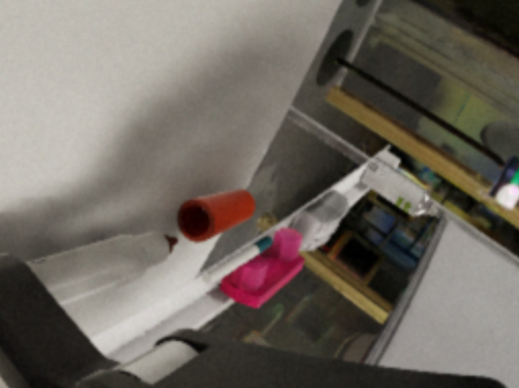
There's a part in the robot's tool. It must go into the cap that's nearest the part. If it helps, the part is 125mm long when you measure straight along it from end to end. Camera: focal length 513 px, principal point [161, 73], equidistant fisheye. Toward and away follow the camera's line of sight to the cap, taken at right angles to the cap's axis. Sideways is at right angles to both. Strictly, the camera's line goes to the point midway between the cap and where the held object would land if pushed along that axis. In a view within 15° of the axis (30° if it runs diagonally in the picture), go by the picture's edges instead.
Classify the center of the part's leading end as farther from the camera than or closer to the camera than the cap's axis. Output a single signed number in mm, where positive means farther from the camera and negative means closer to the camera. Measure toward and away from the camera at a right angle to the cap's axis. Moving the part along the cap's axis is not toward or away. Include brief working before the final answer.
Leading end at [177, 239], cap at [195, 221]
Gap along the axis ≈ 8.2 mm
Pushed straight in, it lands at [190, 234]
Its miss has a component of 9.1 px farther from the camera
Scale that way ≈ 2.25 px/mm
Offset = 9.1 / 2.25 = 4.0 mm
So: 4.0

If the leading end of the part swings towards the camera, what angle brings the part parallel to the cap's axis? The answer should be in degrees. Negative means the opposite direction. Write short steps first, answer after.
Leading end at [177, 239]
50 mm back along its center line: [75, 276]
If it were straight, that would be at [76, 274]
The difference has a component of 1.2 px farther from the camera
At about 2.32 px/mm, that's 1.2 / 2.32 = 0.5 mm
Its rear end leans asin(0.5 / 50) = 1° that way, so its leading end points closer to the camera
So: -1

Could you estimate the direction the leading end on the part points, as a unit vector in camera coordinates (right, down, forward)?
[0.59, 0.04, 0.80]

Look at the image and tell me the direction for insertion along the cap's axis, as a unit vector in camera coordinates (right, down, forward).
[0.59, 0.05, 0.81]

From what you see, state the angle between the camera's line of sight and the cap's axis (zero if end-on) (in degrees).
35
